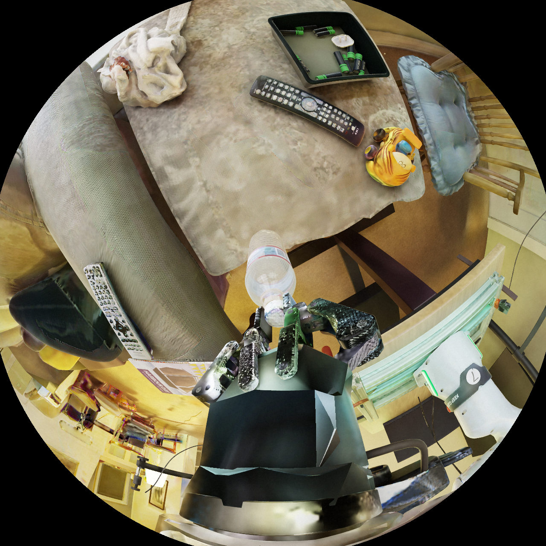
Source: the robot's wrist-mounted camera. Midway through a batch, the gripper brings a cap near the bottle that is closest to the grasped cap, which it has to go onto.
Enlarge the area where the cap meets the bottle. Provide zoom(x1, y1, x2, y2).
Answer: zoom(230, 250, 330, 350)
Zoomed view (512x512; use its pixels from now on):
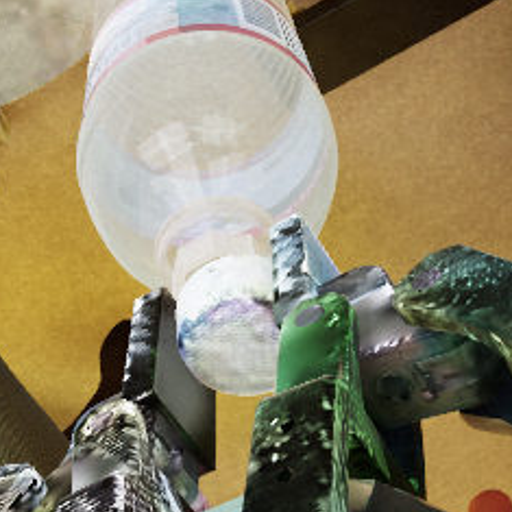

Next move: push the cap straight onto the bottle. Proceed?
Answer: Not yet. Tilt the cap's back end 2° right and 6° away from the camera, pivoting on its leading end. Shift the cap 4 mm left and 4 mm away from the camera. Then push it straight on.
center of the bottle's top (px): [224, 292]
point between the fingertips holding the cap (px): [246, 296]
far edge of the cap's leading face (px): [252, 366]
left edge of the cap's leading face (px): [176, 320]
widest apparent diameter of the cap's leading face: 138 px
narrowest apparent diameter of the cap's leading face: 113 px
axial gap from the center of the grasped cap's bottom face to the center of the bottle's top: 12 mm
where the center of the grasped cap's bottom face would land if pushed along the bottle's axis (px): [239, 275]
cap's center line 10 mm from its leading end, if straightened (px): [250, 346]
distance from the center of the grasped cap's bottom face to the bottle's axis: 5 mm
